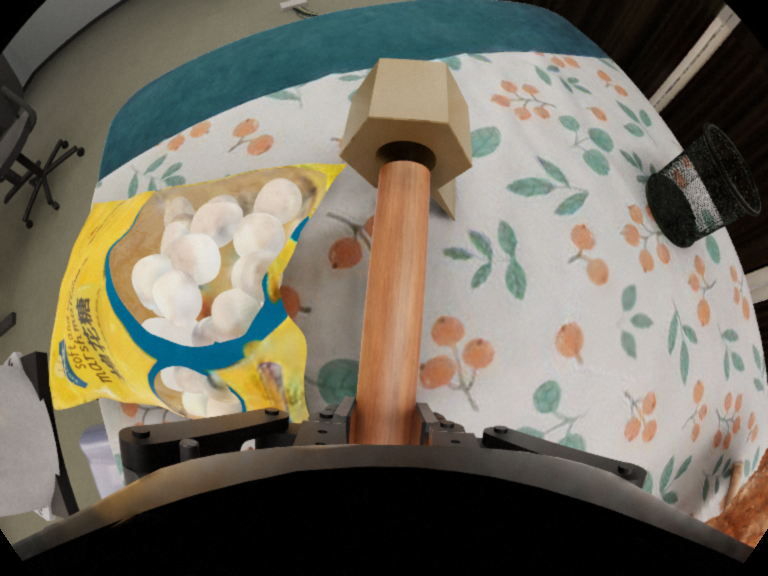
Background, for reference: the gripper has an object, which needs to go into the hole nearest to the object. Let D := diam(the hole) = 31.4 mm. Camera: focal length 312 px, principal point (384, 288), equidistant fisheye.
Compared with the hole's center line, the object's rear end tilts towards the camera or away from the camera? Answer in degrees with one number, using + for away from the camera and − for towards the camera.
6
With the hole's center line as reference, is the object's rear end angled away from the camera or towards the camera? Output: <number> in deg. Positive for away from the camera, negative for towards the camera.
6
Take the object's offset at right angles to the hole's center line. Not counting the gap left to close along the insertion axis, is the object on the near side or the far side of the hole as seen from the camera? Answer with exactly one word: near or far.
far
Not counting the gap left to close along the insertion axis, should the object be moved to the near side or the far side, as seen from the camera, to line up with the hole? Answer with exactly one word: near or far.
near
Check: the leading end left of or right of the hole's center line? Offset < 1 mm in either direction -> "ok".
ok
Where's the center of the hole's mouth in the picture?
(405, 160)
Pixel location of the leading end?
(405, 173)
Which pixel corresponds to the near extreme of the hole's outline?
(407, 140)
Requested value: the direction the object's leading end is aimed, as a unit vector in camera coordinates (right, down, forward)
[0.08, -0.99, 0.13]
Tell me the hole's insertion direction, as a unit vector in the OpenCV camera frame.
[0.09, -0.97, 0.24]
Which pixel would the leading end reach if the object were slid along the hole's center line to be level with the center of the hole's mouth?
(405, 166)
